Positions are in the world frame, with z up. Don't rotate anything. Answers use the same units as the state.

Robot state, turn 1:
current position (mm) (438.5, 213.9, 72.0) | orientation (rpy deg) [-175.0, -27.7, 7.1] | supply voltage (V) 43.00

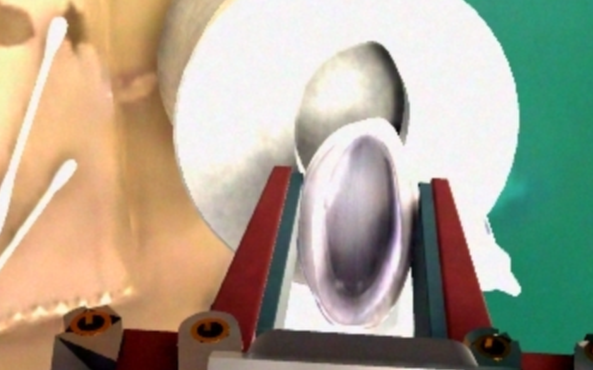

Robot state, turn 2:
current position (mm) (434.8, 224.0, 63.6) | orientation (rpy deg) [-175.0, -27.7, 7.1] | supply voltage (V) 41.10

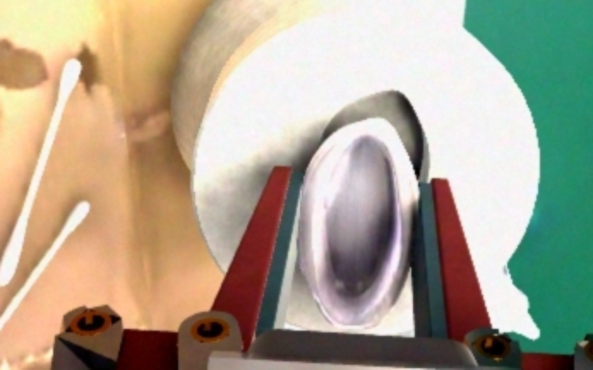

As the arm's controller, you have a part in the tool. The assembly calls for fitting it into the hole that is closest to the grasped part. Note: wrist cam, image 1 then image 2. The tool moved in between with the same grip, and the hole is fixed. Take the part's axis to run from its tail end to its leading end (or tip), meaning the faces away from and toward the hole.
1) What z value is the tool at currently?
63.6 mm

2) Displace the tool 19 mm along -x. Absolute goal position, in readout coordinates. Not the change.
(415.8, 224.0, 63.6)

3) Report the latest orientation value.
[-175.0, -27.7, 7.1]
